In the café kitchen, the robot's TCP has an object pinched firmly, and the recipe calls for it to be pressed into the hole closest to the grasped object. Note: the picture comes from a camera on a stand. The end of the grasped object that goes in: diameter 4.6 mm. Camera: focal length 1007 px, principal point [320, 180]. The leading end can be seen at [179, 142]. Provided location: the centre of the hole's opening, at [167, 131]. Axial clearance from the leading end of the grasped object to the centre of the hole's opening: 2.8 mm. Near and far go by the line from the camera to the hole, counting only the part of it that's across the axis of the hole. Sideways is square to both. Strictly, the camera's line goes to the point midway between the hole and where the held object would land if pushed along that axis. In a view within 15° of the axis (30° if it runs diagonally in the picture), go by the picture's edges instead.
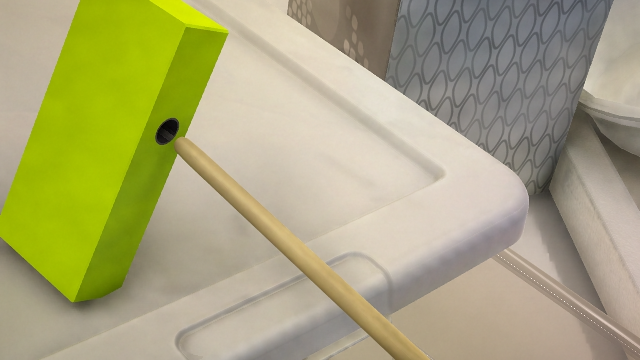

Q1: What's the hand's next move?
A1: Swing the object's rear end 6° up in the image, pivoting on its leading end. Shift the object 2.3 mm toward the camera. Then push it straight in.
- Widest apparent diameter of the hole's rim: 27 px
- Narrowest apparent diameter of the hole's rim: 16 px
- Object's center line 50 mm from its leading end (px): [325, 279]
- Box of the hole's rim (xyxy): [156, 119, 177, 143]
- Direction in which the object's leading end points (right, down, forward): [-0.68, -0.59, 0.44]
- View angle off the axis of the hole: 54°
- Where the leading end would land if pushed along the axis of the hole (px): [171, 136]
